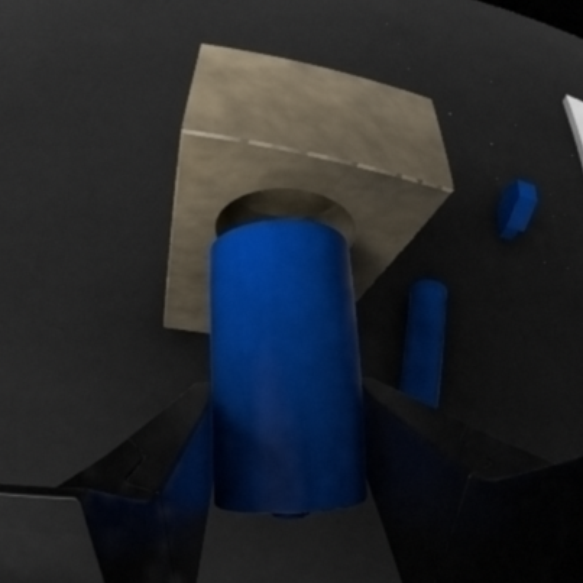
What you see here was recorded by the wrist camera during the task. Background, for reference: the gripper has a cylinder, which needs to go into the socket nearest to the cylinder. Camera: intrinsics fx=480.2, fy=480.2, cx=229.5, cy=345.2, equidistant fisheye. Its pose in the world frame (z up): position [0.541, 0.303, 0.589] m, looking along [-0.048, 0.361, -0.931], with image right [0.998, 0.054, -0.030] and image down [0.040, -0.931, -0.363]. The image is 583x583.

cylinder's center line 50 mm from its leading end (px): (289,465)
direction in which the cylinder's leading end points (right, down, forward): [-0.03, -0.98, 0.22]
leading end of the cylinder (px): (278,249)
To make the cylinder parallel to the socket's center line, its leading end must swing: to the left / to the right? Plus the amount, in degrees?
right, 6°
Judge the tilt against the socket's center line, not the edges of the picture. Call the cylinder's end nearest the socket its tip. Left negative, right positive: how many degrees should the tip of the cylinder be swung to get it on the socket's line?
6°
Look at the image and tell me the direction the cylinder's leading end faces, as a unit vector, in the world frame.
[-0.08, 0.99, 0.15]
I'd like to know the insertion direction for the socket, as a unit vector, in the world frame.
[0.03, 1.00, 0.00]
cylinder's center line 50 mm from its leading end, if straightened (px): (265,463)
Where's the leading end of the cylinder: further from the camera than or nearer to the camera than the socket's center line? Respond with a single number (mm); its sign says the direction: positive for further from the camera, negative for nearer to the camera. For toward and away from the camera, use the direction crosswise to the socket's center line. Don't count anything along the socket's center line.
0.4
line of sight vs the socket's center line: 55°
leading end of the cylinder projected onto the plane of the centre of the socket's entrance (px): (279,234)
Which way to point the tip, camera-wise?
Away from the camera.
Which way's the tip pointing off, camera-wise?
Toward the camera.
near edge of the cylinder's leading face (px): (280,217)
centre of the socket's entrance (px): (285,234)
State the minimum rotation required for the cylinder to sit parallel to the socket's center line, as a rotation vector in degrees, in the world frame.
[-9, 0, -6]
